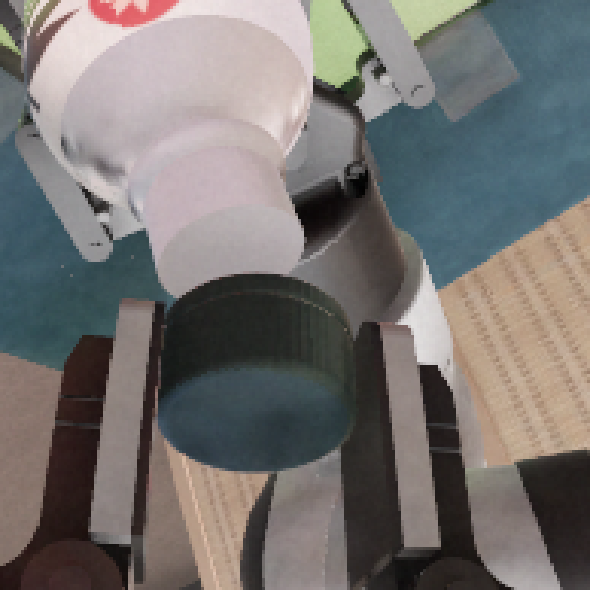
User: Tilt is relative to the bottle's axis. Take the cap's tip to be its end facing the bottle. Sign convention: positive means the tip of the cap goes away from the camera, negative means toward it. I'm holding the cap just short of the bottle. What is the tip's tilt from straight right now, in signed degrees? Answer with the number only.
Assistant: 11

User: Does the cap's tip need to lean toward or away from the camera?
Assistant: It needs to lean toward the camera.

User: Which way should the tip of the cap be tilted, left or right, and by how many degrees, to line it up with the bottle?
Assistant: Left, 13 degrees

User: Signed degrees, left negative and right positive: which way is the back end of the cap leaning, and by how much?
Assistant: -13°
